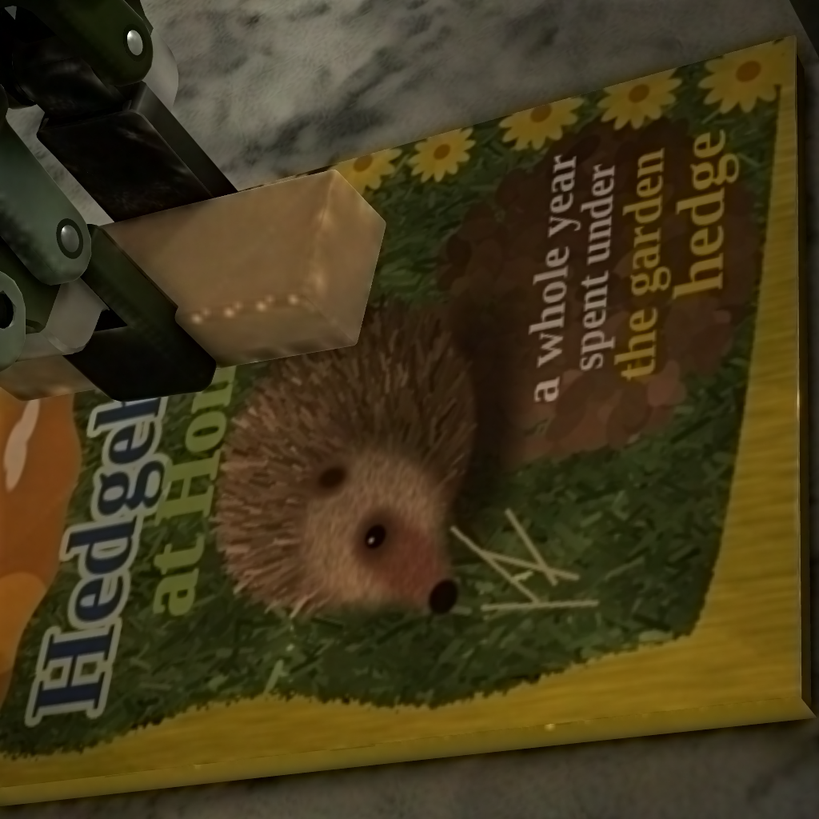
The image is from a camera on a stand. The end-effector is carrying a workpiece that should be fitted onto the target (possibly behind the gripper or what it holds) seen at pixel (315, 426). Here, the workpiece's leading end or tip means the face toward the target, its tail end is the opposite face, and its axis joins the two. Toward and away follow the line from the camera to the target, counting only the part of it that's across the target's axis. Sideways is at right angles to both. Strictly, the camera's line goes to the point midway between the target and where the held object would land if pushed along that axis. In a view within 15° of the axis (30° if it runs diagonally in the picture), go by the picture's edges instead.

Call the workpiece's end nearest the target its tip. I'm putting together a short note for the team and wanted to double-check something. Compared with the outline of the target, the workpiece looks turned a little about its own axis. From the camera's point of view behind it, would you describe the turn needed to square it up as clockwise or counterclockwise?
Counterclockwise
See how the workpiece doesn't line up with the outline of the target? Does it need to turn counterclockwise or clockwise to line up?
counterclockwise
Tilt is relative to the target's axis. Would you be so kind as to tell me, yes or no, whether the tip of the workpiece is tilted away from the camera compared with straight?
No
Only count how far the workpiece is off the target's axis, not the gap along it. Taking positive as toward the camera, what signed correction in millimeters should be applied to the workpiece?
+3.2 mm
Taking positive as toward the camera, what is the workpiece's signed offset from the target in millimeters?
-3.2 mm
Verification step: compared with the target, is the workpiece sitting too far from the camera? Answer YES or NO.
YES
